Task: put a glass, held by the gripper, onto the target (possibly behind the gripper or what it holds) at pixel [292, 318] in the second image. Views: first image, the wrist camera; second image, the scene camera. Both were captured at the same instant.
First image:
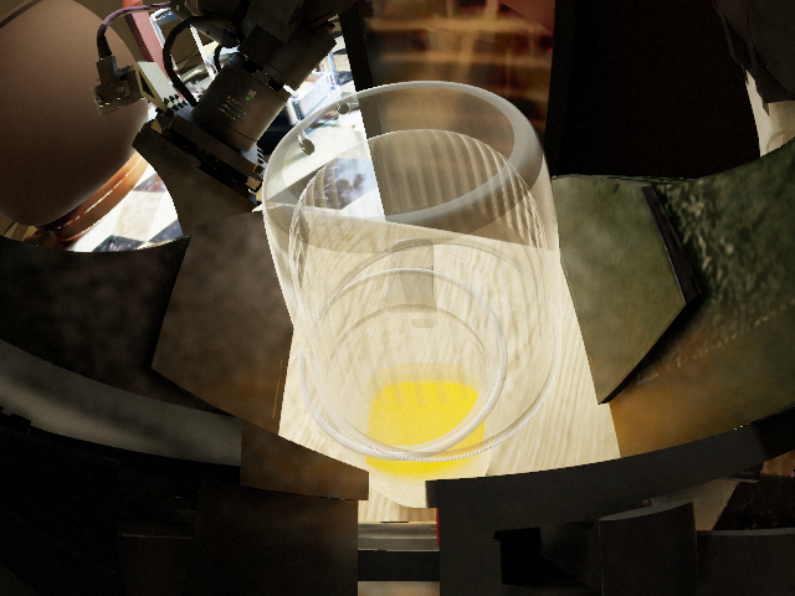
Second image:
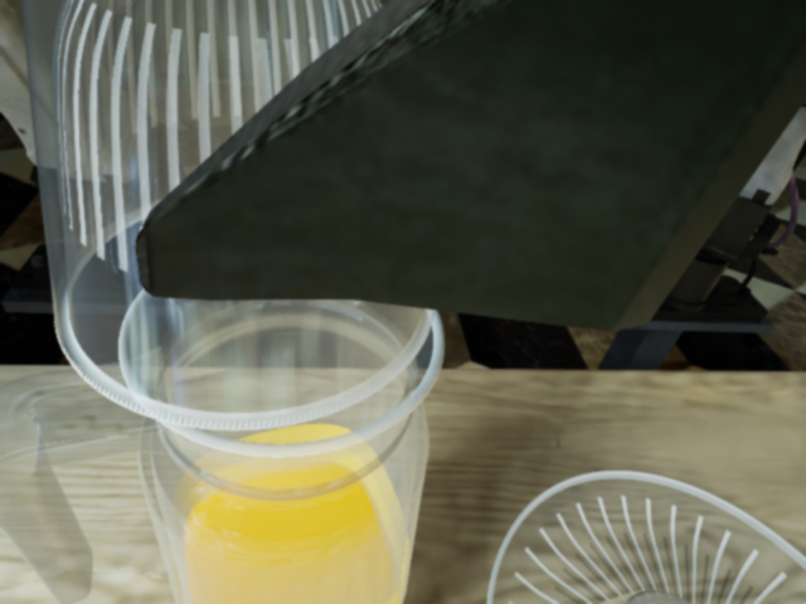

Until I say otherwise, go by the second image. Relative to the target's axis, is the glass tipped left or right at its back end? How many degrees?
0.7 degrees left
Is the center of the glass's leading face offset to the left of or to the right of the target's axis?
left
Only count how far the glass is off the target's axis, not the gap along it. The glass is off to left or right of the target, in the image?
Left
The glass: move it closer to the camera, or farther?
Closer
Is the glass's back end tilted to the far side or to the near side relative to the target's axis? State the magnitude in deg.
1.9 degrees to the near side
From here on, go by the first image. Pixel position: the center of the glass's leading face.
(433, 335)
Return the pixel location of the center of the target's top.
(399, 352)
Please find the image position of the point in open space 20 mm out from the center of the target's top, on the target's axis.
(390, 323)
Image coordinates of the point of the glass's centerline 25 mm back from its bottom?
(425, 293)
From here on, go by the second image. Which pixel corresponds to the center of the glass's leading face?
(260, 282)
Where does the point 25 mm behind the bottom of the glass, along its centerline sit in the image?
(255, 196)
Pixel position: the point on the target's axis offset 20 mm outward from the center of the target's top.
(292, 250)
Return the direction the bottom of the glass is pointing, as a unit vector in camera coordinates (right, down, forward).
[-0.13, 0.74, 0.66]
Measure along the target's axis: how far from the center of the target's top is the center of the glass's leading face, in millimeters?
2.5 mm
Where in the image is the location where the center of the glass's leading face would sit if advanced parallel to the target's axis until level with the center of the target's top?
(261, 290)
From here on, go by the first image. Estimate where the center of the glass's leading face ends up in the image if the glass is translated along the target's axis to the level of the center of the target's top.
(433, 338)
